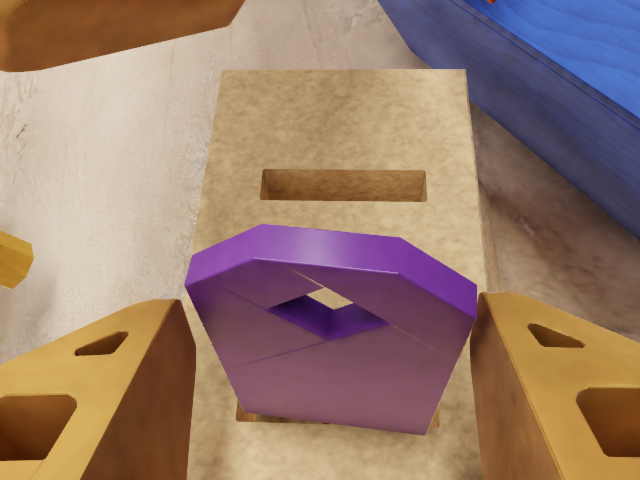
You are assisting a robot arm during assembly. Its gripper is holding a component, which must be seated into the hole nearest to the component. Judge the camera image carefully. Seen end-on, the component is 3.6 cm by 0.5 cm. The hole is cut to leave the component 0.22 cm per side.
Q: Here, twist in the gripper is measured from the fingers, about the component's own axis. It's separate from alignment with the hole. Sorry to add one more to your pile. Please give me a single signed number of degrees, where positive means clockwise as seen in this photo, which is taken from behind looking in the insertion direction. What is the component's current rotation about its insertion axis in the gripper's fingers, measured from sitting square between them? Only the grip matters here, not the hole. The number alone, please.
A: 6.9
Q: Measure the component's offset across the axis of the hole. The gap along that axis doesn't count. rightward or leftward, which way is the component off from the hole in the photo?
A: leftward
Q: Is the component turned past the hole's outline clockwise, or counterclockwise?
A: clockwise
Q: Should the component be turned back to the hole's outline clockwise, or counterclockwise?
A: counterclockwise
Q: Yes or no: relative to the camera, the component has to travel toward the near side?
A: No
